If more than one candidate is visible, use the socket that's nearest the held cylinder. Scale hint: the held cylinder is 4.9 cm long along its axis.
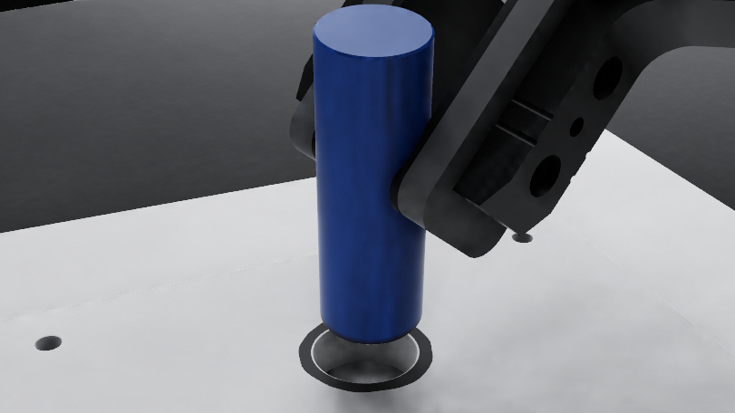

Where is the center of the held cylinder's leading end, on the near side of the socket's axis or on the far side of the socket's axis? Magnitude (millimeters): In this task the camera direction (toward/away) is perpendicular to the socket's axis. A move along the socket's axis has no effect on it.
near side, 1.7 mm
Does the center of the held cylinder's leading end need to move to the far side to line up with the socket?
yes
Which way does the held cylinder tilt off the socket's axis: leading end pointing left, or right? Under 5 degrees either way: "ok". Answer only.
ok
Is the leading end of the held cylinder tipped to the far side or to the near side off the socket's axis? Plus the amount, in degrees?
far side, 9 degrees
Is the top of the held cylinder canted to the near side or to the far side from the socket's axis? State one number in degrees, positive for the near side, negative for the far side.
9
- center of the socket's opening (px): [365, 350]
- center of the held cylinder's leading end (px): [371, 311]
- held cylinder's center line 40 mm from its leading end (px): [373, 89]
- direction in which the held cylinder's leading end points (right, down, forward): [-0.04, 0.83, 0.56]
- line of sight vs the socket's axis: 55 degrees
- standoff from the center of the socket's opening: 8.5 mm
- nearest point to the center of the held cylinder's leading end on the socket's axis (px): [365, 305]
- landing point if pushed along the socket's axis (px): [371, 356]
